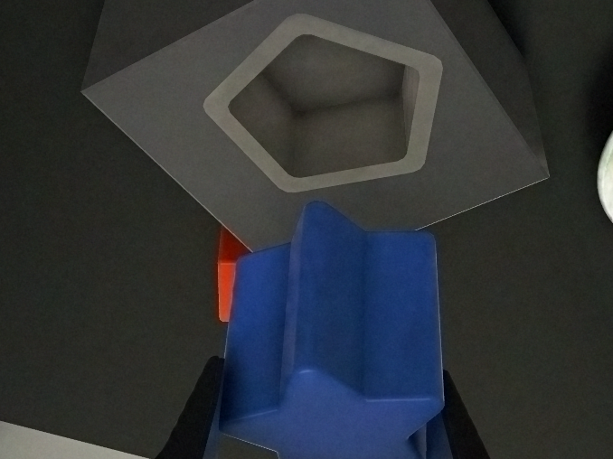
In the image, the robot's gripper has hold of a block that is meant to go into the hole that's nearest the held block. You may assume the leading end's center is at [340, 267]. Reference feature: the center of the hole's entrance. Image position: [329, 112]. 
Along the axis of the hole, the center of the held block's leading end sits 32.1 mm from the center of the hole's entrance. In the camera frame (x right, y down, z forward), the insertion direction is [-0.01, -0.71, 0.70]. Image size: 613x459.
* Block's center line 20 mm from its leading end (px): [338, 345]
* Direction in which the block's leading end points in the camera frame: [0.02, -0.71, 0.70]
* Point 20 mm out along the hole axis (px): [329, 176]
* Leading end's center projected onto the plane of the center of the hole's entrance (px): [340, 160]
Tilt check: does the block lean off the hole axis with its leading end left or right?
Right
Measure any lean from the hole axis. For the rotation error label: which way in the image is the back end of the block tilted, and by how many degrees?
Left, 1.7°
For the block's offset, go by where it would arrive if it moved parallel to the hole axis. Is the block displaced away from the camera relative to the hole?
Yes
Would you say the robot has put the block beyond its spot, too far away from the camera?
Yes
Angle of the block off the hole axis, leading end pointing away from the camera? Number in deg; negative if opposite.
-0.4
